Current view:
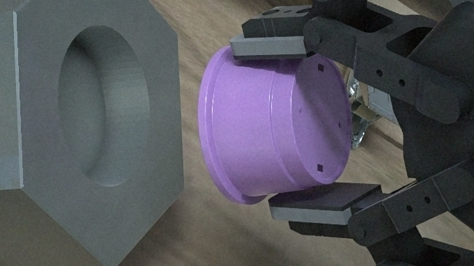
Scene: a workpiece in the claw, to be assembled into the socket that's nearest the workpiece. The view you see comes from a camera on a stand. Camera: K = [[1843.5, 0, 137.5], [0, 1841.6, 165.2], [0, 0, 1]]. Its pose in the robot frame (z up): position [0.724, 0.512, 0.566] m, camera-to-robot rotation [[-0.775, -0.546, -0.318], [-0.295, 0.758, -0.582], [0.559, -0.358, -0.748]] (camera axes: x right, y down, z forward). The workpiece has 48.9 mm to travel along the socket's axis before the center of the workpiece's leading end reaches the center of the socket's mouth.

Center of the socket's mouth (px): x=105, y=105
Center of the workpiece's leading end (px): x=238, y=125
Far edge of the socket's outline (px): x=149, y=102
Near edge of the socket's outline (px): x=58, y=109
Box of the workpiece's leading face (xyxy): [197, 45, 276, 205]
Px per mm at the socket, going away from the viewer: 1.5
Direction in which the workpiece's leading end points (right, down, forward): [-0.84, 0.07, 0.53]
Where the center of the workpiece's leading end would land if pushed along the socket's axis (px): x=125, y=134
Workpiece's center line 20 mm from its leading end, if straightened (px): x=286, y=121

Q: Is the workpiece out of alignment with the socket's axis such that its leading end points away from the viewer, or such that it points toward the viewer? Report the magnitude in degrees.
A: 1 degree toward

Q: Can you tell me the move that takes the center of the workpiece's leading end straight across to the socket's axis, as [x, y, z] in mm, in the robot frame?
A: [14.8, 0.0, 7.2]

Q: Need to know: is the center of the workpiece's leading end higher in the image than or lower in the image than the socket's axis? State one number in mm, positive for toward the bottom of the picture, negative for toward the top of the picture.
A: 11.5

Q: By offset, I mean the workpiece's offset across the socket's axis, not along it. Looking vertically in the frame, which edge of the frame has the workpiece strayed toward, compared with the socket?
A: The bottom edge

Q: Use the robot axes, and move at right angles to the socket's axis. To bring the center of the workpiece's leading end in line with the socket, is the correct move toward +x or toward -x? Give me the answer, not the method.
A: +x

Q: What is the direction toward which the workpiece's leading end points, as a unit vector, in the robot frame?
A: [0.45, -0.01, -0.90]

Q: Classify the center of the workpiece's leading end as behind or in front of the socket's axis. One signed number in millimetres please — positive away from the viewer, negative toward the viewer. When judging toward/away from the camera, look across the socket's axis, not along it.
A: 11.8

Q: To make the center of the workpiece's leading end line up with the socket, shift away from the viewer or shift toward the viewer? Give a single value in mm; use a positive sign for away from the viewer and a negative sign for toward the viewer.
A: -11.8

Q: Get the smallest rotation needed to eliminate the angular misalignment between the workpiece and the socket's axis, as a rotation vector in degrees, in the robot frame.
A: [-1, 0, 0]
